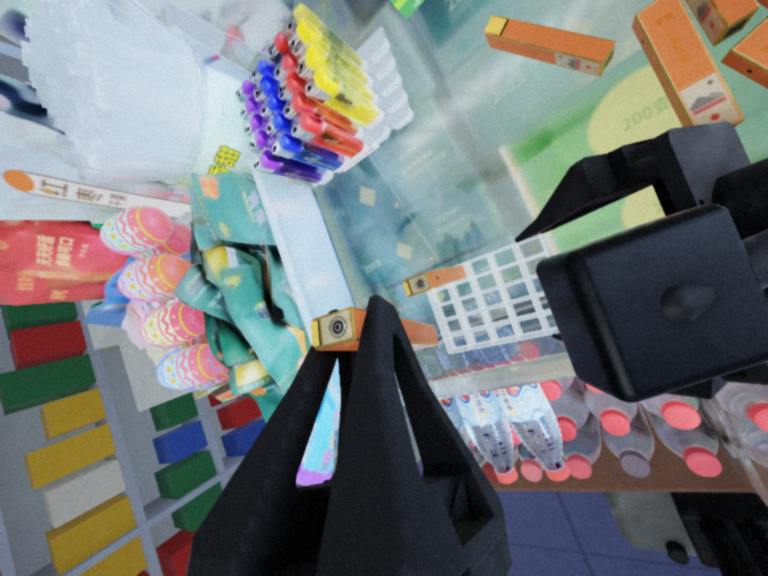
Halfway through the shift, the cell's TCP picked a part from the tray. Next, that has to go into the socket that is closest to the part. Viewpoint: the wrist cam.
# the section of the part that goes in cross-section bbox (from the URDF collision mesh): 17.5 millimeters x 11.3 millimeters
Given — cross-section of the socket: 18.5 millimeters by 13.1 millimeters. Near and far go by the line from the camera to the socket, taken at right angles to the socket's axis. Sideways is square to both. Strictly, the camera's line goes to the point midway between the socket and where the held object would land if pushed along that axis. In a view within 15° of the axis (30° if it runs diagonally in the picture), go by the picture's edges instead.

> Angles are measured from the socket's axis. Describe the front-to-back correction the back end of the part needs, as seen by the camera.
Leaning away from the camera

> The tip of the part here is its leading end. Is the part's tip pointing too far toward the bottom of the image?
Yes

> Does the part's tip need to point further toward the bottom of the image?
No

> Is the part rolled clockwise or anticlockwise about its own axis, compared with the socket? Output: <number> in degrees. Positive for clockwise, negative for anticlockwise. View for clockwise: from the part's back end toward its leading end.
1

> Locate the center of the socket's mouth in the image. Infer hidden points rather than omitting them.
[466, 307]

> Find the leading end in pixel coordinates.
[423, 338]

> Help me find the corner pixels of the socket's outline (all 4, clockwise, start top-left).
[453, 302], [474, 296], [479, 311], [458, 317]

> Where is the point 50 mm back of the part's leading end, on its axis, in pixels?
[379, 333]

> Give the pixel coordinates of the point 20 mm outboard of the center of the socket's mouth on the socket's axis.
[458, 311]

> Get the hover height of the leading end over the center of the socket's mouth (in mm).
83 mm

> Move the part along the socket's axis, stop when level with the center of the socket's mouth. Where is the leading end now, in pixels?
[467, 310]
